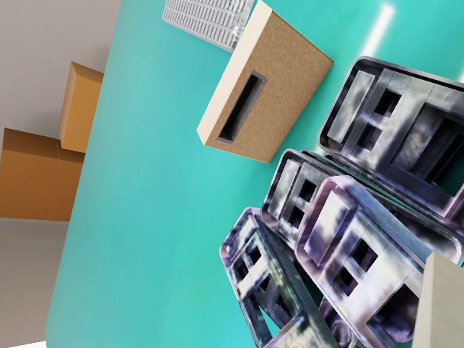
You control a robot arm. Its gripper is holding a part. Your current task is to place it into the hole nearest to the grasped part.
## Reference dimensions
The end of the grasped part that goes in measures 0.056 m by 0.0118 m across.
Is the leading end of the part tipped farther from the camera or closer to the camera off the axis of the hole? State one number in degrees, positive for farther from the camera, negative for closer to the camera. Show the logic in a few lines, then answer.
Leading end at (316, 213)
50 mm back along its center line: (383, 289)
If it were straight, that would be at (372, 296)
The difference has a component of 1.1 px farther from the camera
At about 0.47 px/mm, that's 1.1 / 0.47 = 2.3 mm
Its rear end leans asin(2.3 / 50) = 3° that way, so its leading end points closer to the camera
So: -3
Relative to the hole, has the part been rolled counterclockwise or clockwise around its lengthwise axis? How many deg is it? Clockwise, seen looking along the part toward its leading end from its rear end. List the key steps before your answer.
Across its leading end, its midline runs from (301, 245) to (334, 174)
Matched to the hole, that would run from (292, 247) to (343, 175)
So it's rolled about 16° counterclockwise
So: Counterclockwise, 16 deg
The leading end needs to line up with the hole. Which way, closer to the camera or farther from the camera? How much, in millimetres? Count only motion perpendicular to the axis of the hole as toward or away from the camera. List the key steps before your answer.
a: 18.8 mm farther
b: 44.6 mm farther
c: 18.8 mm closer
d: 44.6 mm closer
Leading end at (316, 213), hole at (241, 110)
Gap along the axis ≈ 130.6 mm
Pushed straight in, it lands at (231, 89)
Its miss has a component of 23.1 px closer to the camera
Scale that way ≈ 1.23 px/mm
Offset = 23.1 / 1.23 = 18.8 mm
So: a
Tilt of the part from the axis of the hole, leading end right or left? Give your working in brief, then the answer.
Leading end at (316, 213)
50 mm back along its center line: (383, 289)
If it were straight, that would be at (372, 296)
The difference has a component of 13.5 px right
At about 2.32 px/mm, that's 13.5 / 2.32 = 5.8 mm
Its rear end leans asin(5.8 / 50) = 7° that way, so its leading end points left
So: Left
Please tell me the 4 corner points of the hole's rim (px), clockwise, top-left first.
(251, 73), (265, 81), (232, 141), (218, 136)
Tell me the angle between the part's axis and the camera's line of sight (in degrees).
62 deg
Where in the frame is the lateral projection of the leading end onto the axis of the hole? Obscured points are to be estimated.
(321, 230)
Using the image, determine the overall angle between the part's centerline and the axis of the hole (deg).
7 deg
